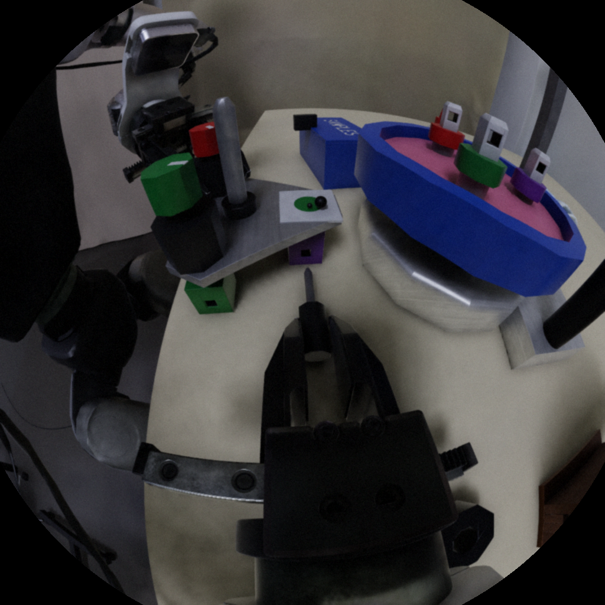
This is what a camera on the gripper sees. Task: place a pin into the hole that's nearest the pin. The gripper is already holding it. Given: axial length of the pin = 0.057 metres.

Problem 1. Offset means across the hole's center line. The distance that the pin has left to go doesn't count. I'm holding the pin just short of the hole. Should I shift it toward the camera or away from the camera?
I should shift it toward the camera.
